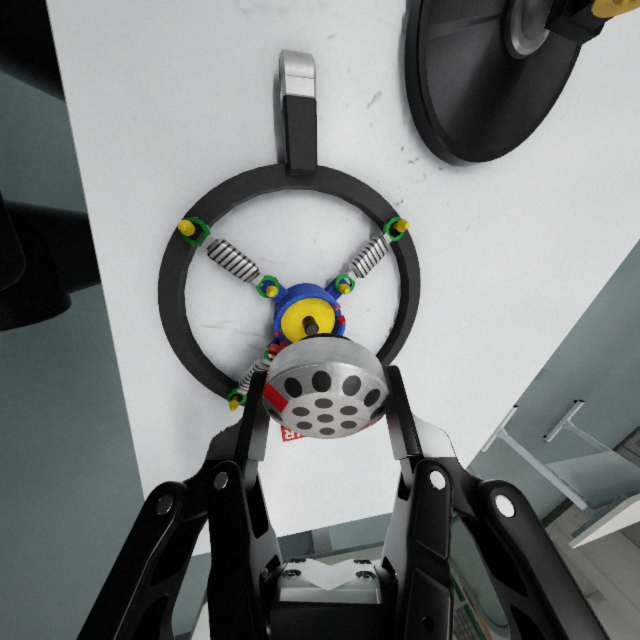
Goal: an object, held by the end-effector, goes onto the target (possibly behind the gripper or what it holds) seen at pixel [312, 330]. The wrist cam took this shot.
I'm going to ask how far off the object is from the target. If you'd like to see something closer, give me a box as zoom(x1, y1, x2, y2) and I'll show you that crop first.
zoom(240, 260, 410, 430)
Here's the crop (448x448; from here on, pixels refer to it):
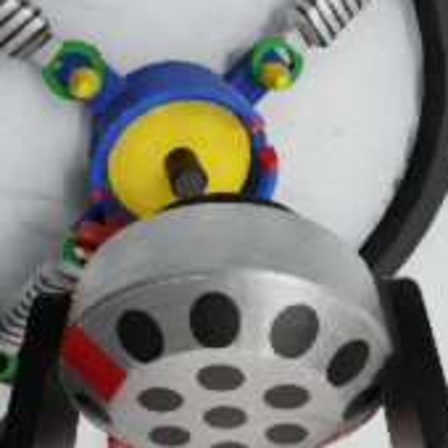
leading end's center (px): (225, 268)
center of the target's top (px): (190, 184)
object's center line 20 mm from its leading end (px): (225, 343)
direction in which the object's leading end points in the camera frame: [0.02, -0.58, 0.81]
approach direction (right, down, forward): [-0.22, -0.40, 0.89]
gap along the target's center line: 44 mm
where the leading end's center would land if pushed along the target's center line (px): (189, 184)
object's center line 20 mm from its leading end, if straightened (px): (250, 328)

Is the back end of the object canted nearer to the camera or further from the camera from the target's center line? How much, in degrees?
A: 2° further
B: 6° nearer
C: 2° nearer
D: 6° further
D

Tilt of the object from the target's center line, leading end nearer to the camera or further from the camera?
nearer

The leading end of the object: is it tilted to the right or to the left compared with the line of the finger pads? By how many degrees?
0°

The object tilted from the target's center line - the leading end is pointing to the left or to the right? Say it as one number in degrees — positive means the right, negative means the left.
+17

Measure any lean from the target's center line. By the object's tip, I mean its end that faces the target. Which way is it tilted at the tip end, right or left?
right
